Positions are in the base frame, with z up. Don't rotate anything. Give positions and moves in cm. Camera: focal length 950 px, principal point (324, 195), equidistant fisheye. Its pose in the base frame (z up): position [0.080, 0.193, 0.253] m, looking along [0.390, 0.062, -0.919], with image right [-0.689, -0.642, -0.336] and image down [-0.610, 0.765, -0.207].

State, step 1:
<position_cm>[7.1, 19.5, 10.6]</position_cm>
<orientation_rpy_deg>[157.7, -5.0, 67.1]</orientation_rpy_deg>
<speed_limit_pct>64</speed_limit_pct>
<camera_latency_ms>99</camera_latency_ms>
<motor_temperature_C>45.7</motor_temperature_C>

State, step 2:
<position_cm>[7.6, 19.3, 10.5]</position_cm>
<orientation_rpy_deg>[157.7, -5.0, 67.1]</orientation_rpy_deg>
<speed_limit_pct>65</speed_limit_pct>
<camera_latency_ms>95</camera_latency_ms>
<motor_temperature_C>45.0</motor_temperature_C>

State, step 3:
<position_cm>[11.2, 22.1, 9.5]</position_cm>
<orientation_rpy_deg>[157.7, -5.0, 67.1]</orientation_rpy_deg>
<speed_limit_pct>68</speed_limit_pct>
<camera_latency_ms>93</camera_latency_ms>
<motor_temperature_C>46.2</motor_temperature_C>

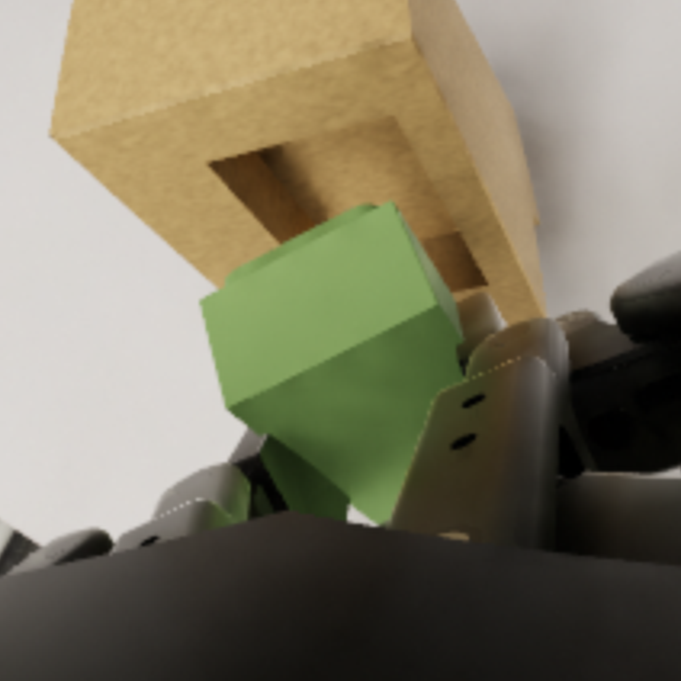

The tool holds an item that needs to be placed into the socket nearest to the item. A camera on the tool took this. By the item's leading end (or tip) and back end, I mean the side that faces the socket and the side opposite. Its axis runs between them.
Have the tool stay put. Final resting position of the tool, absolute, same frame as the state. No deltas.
[11.2, 22.1, 9.5]

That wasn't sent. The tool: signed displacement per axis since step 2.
[3.6, 2.8, -1.0]

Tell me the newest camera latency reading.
93 ms

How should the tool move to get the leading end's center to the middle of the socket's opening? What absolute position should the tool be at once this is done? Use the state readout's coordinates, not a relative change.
[12.7, 21.0, 8.4]
